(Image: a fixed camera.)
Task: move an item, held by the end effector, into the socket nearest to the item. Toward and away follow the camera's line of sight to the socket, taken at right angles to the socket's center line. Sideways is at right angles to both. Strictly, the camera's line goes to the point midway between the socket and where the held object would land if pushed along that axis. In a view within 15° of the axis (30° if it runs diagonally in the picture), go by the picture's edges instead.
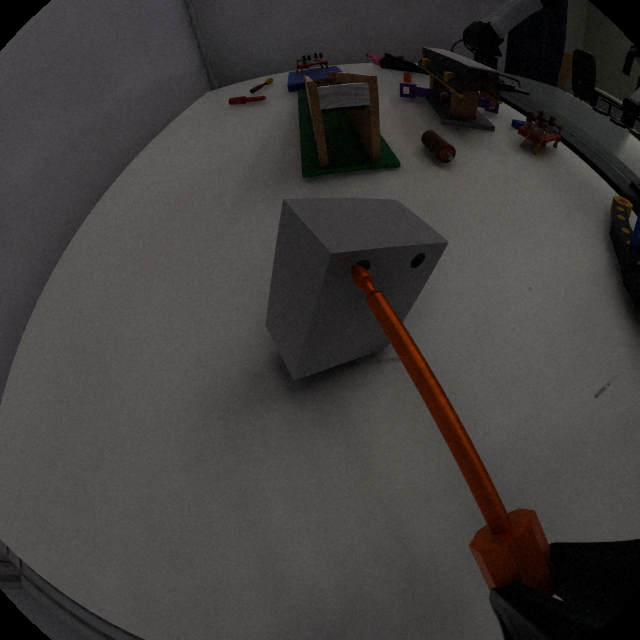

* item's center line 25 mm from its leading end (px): [401, 341]
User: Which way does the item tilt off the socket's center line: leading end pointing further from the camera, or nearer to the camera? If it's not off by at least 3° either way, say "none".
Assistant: none
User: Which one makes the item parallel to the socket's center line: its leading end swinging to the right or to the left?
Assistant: left
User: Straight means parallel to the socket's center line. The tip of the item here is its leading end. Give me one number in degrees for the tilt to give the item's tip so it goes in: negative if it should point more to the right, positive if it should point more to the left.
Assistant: +6°
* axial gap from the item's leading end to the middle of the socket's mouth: 1.3 mm
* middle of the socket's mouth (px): [360, 269]
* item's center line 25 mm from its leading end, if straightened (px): [411, 333]
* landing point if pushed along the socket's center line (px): [351, 263]
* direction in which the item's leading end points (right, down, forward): [-0.39, -0.79, 0.48]
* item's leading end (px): [354, 266]
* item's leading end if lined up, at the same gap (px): [363, 271]
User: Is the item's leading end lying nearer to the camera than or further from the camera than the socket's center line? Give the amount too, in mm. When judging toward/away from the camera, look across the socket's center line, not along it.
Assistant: 5.0 mm nearer
